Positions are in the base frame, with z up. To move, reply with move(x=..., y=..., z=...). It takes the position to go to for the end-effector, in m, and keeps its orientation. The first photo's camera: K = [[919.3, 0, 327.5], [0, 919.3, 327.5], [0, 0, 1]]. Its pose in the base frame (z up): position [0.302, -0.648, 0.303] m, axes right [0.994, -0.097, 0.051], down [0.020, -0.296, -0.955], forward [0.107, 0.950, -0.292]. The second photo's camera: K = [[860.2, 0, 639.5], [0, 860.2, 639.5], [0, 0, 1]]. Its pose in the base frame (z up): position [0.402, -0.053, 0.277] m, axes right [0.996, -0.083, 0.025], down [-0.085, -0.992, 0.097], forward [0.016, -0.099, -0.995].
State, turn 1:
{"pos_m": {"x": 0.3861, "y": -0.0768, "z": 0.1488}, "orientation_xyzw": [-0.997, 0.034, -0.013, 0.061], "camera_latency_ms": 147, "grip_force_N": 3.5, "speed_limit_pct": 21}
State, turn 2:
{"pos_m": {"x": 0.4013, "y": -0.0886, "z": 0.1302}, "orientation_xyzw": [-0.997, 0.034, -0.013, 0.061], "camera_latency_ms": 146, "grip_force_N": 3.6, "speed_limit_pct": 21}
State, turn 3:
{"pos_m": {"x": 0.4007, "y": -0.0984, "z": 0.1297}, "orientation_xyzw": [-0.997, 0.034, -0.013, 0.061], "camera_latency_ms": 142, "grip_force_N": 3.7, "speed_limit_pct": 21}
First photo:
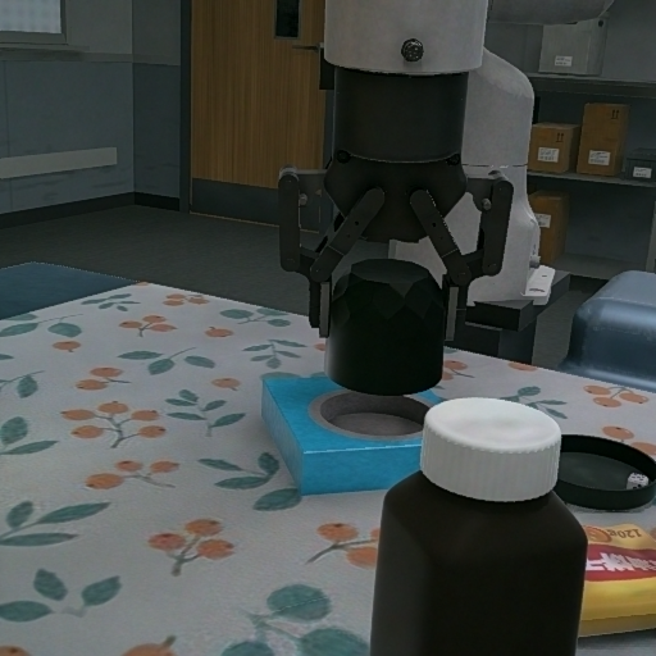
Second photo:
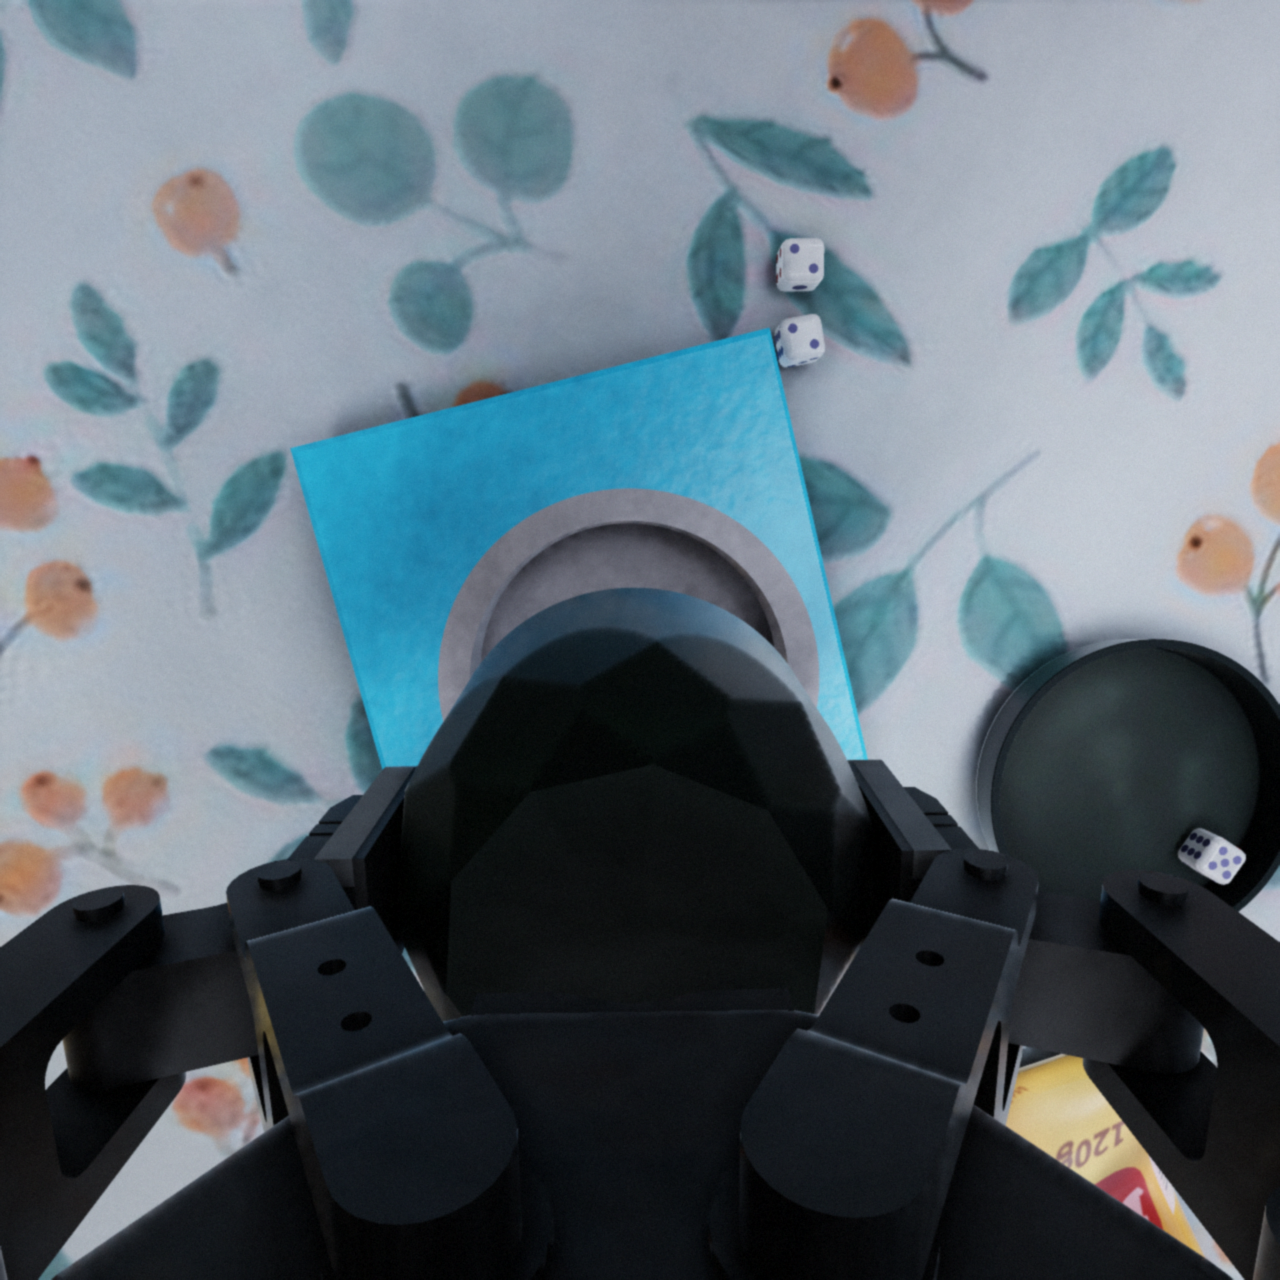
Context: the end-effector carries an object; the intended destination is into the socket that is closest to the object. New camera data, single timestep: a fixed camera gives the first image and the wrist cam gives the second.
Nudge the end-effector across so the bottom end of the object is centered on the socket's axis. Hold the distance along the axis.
move(x=0.4014, y=-0.0845, z=0.1297)
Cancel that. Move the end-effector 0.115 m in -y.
move(x=0.4007, y=-0.2134, z=0.1297)
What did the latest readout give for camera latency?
142 ms
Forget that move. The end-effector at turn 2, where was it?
{"x": 0.4013, "y": -0.0886, "z": 0.1302}
